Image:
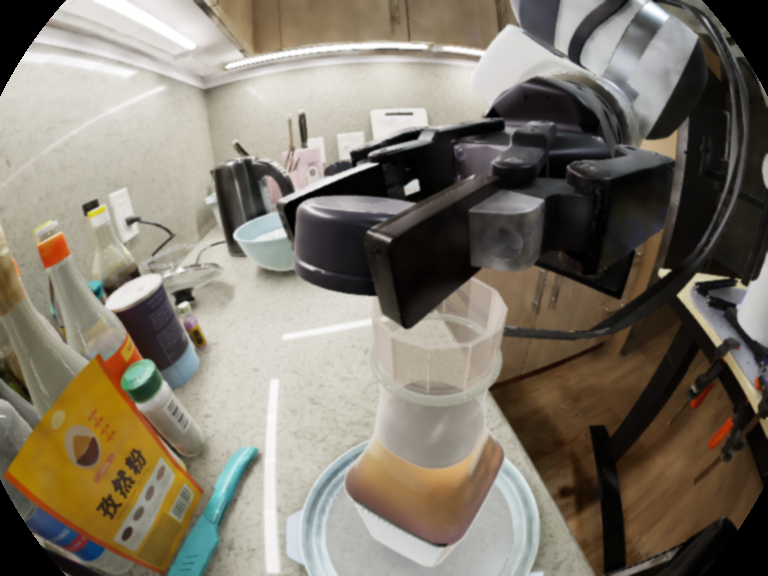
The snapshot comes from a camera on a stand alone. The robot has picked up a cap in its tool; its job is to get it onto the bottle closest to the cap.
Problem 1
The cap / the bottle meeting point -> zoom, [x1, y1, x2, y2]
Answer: [70, 70, 490, 490]
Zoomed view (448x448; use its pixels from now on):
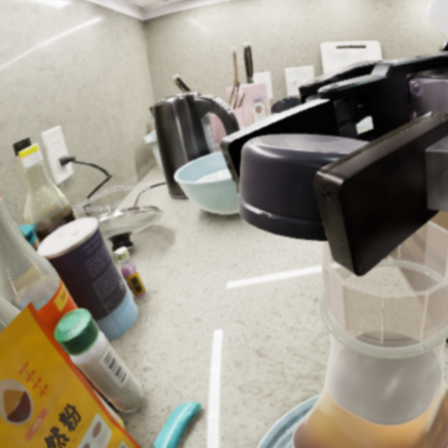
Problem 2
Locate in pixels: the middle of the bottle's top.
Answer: [393, 248]
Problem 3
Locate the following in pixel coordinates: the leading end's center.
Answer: [317, 209]
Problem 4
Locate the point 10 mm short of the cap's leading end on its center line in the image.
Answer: [320, 172]
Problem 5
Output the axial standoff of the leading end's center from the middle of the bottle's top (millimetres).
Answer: 6.4
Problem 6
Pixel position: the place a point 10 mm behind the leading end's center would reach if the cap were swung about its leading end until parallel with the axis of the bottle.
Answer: [313, 173]
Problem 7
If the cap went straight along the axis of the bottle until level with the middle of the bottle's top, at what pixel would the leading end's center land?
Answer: [319, 230]
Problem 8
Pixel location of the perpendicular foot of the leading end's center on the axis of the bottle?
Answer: [394, 225]
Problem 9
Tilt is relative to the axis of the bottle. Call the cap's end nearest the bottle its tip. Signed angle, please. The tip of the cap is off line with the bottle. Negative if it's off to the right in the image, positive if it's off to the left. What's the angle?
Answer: 9°
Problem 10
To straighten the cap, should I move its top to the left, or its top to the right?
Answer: Top to the left
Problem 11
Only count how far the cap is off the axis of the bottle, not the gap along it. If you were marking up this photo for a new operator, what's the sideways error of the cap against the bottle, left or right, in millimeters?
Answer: Left, 18.8 mm
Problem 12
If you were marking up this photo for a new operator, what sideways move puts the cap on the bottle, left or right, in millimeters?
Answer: Right, 18.8 mm
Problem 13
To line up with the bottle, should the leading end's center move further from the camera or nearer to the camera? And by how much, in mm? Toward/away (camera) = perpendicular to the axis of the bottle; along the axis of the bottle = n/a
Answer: 10.7 mm nearer
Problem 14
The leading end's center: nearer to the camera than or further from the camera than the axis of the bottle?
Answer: further
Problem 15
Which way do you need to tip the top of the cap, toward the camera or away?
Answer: toward
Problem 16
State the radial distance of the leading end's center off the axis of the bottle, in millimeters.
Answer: 21.6
